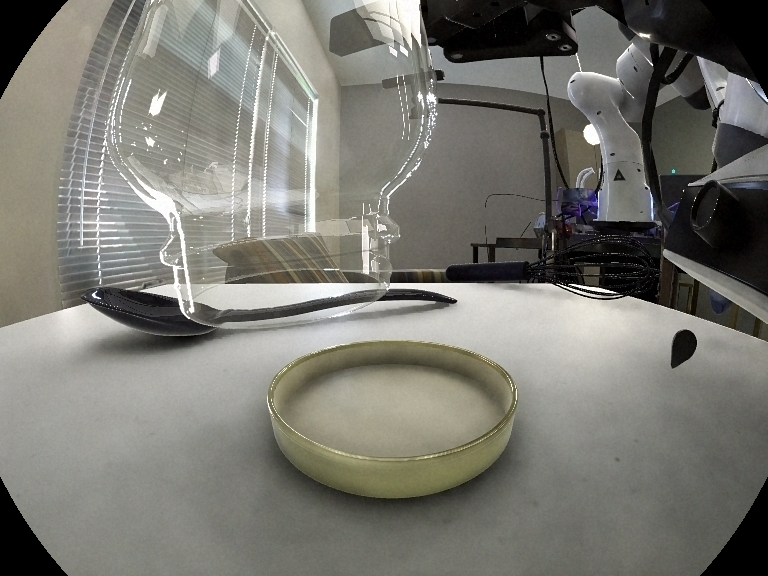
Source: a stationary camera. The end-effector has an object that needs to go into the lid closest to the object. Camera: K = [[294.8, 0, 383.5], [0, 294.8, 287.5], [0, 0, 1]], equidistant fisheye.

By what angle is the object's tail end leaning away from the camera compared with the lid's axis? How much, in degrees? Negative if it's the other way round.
-6
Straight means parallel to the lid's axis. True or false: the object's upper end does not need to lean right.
false
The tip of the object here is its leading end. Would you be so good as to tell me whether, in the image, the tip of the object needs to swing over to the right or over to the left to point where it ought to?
It needs to swing 2° over to the left.
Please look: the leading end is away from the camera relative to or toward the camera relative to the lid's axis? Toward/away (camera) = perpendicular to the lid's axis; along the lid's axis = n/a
Away
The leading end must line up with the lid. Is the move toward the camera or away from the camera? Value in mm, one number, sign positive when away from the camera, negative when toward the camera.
-11.3
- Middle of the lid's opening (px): [392, 379]
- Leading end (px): [284, 290]
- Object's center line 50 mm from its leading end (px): [277, 110]
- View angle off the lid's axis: 64°
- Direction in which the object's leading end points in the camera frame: [0.02, 0.96, 0.26]
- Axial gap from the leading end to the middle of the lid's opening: 23.3 mm
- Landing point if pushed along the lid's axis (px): [291, 367]
